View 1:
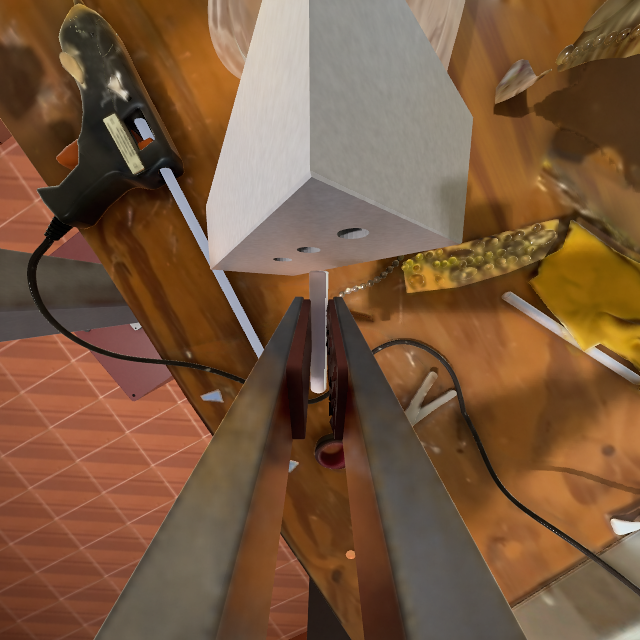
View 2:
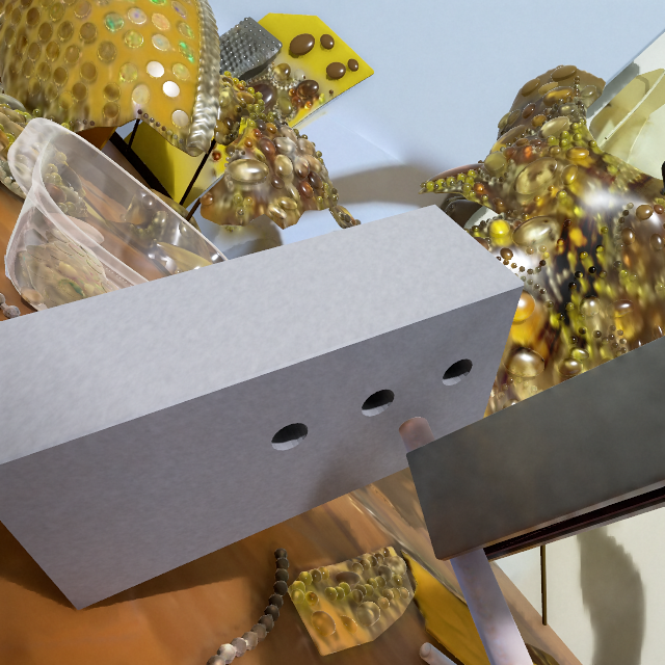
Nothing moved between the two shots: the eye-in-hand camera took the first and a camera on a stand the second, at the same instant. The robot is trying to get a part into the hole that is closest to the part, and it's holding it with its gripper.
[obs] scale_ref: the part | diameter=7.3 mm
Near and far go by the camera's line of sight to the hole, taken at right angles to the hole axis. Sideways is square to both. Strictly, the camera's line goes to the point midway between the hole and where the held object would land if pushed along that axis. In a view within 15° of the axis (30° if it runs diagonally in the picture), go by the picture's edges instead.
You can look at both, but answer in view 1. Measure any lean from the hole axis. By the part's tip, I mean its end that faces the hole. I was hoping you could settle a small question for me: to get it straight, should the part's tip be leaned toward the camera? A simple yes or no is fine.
No
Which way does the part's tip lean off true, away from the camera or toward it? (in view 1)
Toward
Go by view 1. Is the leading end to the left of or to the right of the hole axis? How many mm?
Right, 3.8 mm
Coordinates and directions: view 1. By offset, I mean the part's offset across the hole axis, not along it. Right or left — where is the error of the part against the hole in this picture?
Right
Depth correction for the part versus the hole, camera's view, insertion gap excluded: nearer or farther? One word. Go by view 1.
farther
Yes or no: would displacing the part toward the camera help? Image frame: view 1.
No
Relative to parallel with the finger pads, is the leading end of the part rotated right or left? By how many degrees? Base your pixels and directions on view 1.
0°
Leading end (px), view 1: (318, 271)
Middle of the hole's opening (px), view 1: (308, 250)
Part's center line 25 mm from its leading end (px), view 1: (318, 332)
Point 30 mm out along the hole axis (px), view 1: (309, 326)
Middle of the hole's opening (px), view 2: (378, 402)
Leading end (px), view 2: (412, 424)
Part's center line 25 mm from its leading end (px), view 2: (453, 524)
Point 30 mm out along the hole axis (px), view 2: (446, 504)
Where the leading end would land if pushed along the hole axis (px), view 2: (394, 399)
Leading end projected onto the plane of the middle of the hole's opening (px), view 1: (318, 248)
